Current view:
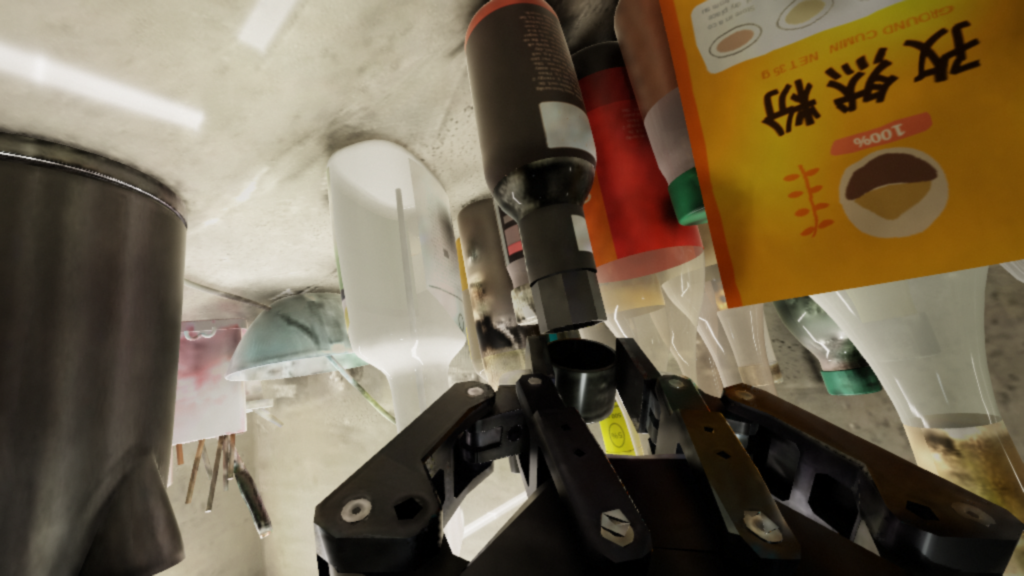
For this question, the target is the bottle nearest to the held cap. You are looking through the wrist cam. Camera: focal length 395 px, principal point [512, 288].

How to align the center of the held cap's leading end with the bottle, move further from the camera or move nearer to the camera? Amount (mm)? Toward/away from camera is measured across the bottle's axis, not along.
Unclear from this view: somewhere between 15.0 mm nearer and 4.0 mm further. A closer look or another angle would help.

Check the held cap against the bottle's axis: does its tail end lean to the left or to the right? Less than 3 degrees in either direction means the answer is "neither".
left

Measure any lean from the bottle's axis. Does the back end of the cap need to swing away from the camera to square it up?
No

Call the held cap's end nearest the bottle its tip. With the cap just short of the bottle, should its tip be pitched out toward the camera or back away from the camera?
Back away from the camera
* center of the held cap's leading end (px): [579, 353]
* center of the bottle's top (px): [573, 327]
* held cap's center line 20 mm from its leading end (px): [576, 395]
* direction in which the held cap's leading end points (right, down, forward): [0.01, -0.96, -0.28]
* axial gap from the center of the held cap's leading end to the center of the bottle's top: 10.9 mm
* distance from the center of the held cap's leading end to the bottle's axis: 2.4 mm
